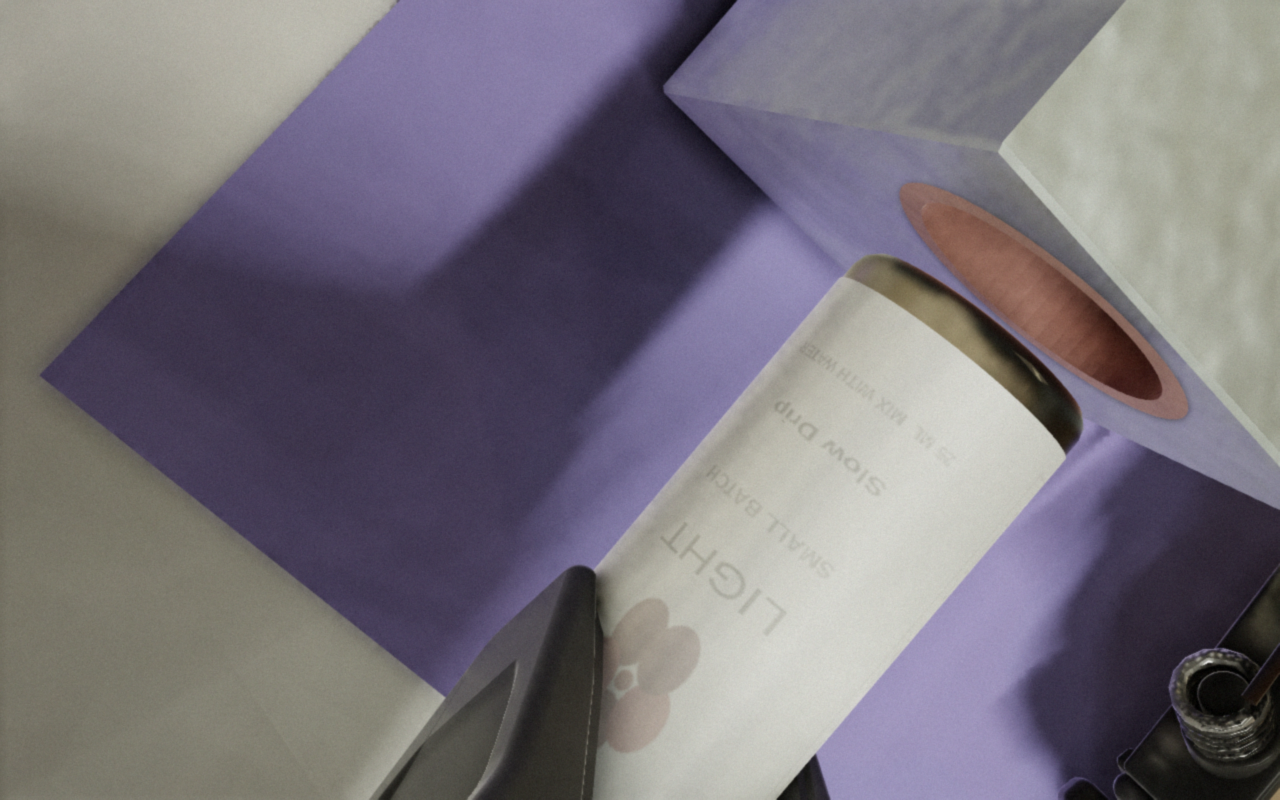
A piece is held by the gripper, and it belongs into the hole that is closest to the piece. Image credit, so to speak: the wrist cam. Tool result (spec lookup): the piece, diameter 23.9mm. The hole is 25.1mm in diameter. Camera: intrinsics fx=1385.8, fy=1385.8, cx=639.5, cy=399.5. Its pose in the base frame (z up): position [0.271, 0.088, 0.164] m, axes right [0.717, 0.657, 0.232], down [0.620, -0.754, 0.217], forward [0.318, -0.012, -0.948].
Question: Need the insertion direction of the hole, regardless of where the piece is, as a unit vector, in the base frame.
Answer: [0.00, 1.00, 0.00]

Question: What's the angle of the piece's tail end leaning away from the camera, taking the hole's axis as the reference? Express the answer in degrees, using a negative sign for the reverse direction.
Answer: 1

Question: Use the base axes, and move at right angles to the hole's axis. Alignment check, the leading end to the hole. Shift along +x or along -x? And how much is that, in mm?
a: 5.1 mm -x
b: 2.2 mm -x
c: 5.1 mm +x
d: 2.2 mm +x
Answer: d

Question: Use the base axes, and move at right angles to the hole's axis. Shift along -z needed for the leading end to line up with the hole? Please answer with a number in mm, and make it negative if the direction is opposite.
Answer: 0.0

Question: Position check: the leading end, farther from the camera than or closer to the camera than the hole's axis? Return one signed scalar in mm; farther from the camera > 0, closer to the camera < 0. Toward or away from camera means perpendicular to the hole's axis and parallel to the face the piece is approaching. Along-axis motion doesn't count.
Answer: -1.0

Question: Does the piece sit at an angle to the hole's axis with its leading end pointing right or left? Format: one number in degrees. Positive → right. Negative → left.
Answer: -1

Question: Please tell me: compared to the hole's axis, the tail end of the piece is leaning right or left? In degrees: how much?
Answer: right, 1°

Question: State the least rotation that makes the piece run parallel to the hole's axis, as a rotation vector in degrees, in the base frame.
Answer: [0, 0, -1]
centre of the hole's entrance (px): [1037, 302]
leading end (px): [978, 334]
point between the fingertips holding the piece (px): [657, 695]
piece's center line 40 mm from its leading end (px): [671, 697]
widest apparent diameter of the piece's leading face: 282 px
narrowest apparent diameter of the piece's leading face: 46 px
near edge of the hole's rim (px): [1063, 274]
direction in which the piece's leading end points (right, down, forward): [0.64, -0.77, -0.03]
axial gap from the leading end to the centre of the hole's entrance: 5.4 mm
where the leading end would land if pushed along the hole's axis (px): [1021, 285]
